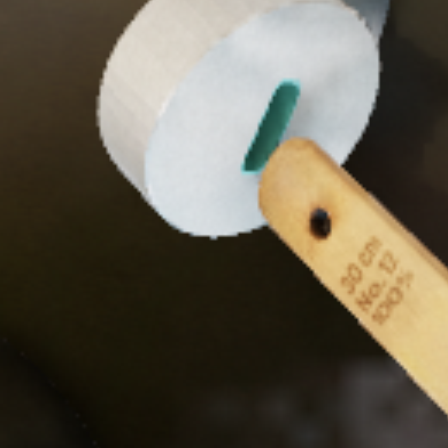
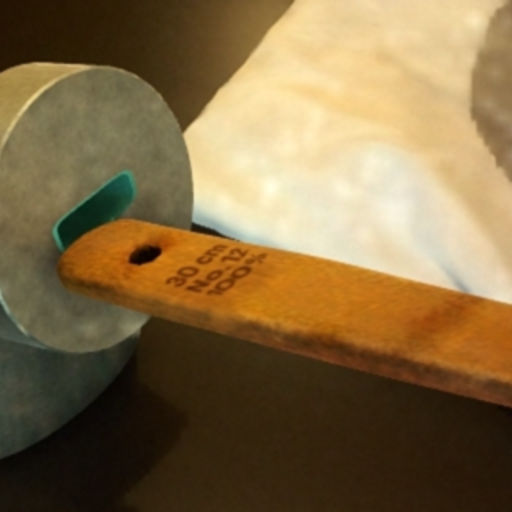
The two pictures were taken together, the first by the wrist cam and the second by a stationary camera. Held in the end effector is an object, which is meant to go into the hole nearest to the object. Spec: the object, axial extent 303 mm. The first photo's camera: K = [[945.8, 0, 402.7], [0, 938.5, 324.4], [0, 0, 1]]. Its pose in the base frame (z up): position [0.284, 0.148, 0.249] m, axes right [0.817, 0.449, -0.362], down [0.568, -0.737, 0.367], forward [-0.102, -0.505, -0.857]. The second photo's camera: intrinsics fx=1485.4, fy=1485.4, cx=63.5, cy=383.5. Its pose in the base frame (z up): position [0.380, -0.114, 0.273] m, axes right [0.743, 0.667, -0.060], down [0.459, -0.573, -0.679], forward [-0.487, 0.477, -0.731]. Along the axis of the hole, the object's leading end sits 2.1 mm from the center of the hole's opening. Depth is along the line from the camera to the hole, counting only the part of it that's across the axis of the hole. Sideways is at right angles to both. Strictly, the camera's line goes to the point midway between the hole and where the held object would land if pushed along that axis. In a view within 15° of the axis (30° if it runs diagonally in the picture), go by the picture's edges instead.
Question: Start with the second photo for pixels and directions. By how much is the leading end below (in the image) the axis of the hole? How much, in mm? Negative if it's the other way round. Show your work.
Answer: Leading end at (82, 252), hole at (96, 213)
Gap along the axis ≈ 2.1 mm
Pushed straight in, it lands at (75, 250)
Its miss has a component of 40.5 px toward the bottom of the picture
Scale that way ≈ 4.74 px/mm
Offset = 40.5 / 4.74 = 8.5 mm
So: 8.5
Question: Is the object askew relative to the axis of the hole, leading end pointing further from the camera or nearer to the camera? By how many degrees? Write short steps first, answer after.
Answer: Leading end at (82, 252)
50 mm back along its center line: (263, 292)
If it were straight, that would be at (265, 285)
The difference has a component of 1.0 px nearer to the camera
At about 3.41 px/mm, that's 1.0 / 3.41 = 0.3 mm
Its back end leans asin(0.3 / 50) = 0° that way
So: 0°
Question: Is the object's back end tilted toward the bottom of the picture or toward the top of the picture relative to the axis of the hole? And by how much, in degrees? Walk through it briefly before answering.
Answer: Leading end at (82, 252)
50 mm back along its center line: (263, 292)
If it were straight, that would be at (265, 285)
The difference has a component of 7.5 px toward the bottom of the picture
At about 5.39 px/mm, that's 7.5 / 5.39 = 1.4 mm
Its back end leans asin(1.4 / 50) = 2° that way, so its leading end points toward the top of the picture
So: 2° down
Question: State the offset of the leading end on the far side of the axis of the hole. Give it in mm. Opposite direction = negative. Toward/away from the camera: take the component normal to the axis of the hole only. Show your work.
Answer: The second photo: leading end at (82, 252), hole at (96, 213)
The first photo: leading end at (275, 166), hole at (271, 128)
Let g be the gap along the axis, d the offset away from the second photo's camera, and s the offset downward in the second photo
s ≈ 8.5 mm
In the second photo it looks -1.7 mm out along the axis: 0.7 g + 0.72 d - 0.01 s = -1.7
In the first photo it looks 5.4 mm across the axis (down is positive): -0.99 d + 0.14 s = 5.4
Solving: g = 2.1 mm, d = -4.3 mm
So: -4.3
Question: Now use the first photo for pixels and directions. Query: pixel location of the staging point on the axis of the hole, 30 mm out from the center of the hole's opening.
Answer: (356, 211)
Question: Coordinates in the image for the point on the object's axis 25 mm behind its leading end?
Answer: (343, 236)
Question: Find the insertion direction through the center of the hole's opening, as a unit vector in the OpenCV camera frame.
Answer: [-0.63, -0.66, 0.40]
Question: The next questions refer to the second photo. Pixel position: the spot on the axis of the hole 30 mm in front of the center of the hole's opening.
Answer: (201, 229)
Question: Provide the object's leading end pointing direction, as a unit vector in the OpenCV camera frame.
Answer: [-0.66, -0.21, 0.72]
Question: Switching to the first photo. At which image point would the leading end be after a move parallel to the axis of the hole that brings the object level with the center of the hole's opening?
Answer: (270, 160)
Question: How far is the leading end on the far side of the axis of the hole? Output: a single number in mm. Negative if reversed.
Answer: 7.9
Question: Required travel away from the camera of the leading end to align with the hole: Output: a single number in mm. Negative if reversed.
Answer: -7.9
